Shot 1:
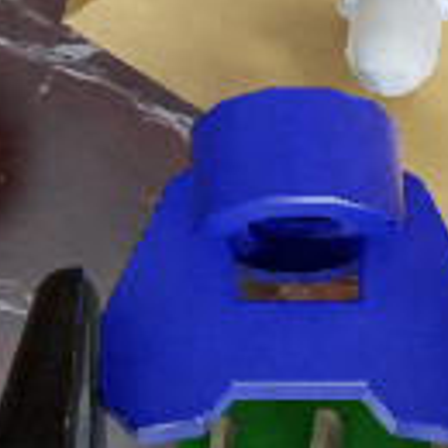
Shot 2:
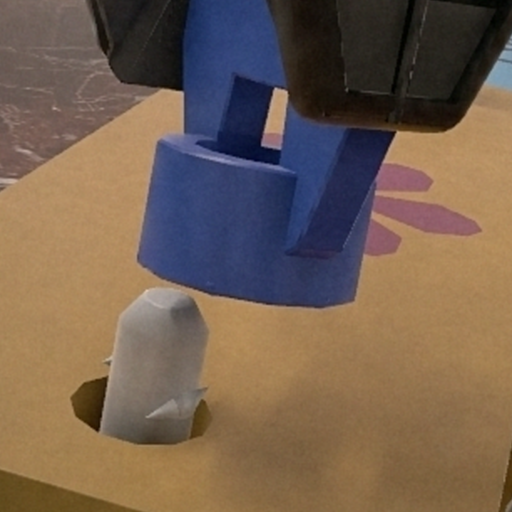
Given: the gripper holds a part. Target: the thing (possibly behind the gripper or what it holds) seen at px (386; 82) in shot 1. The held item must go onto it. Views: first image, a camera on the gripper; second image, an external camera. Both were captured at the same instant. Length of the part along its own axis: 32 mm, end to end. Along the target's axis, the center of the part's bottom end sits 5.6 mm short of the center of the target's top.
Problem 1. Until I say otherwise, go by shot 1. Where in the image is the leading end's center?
(294, 134)
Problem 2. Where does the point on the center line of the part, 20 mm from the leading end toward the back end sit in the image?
(297, 318)
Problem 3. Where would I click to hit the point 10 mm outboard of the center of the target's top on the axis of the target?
(373, 165)
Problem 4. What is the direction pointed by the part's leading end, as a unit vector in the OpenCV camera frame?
[-0.01, -0.92, 0.40]
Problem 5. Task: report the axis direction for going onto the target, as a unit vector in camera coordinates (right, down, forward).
[0.16, -0.87, 0.47]
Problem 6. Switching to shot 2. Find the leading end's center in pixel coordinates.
(246, 280)
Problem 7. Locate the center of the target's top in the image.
(169, 296)
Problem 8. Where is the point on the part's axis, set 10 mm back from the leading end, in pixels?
(265, 179)
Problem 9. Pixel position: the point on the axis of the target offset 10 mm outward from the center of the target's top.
(186, 204)
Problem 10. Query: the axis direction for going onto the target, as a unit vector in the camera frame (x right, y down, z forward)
[-0.21, 0.93, 0.29]
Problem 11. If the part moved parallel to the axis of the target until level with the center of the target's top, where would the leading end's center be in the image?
(236, 333)
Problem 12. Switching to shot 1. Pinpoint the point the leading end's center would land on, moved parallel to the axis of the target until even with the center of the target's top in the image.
(302, 89)
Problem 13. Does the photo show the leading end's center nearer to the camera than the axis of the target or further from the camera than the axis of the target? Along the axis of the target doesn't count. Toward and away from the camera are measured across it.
Further
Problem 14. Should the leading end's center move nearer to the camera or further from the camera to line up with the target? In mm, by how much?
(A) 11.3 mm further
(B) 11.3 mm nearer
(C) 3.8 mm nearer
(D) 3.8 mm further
C
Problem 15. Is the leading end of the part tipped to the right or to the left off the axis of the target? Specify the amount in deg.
10° left
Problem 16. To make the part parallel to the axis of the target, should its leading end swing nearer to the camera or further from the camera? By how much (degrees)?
4° further
